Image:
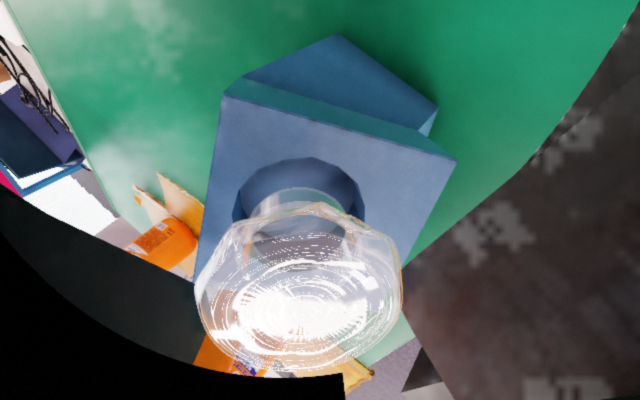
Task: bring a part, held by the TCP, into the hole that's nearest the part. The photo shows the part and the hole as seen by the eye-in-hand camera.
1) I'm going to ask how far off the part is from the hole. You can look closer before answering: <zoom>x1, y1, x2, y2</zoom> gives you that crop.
<zoom>160, 100, 460, 400</zoom>
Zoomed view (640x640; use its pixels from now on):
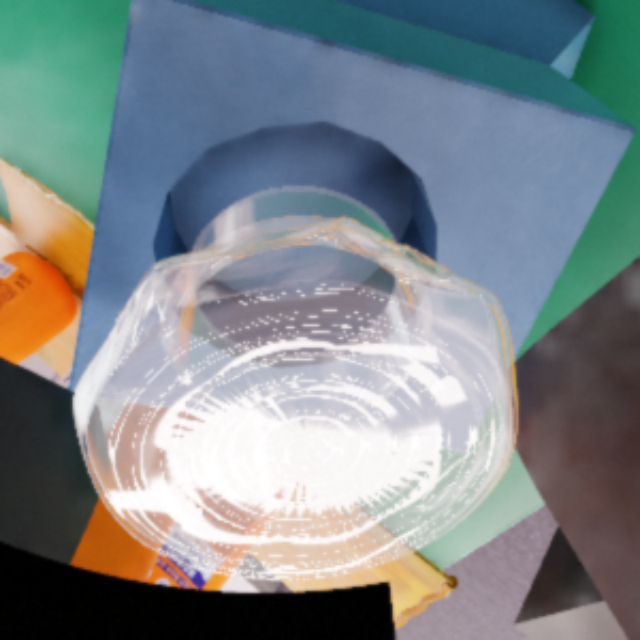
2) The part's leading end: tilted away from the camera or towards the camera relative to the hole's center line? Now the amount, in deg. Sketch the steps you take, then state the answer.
If it were straight, the part would be seen about 34° from end-on
It's seen about 37° from end-on
Its back end leans 37 - 34 = 3° away from the camera, so its leading end points towards the camera
Final answer: towards, 3°
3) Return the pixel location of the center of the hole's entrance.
(298, 257)
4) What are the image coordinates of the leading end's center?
(296, 279)
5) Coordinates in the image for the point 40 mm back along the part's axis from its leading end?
(307, 447)
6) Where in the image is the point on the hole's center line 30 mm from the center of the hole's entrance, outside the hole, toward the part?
(307, 352)
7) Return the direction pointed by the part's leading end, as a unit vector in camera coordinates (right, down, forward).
[-0.10, -0.51, 0.85]
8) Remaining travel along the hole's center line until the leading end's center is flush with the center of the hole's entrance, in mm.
8.2 mm
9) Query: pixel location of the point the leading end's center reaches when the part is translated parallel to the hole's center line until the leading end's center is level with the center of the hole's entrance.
(294, 257)
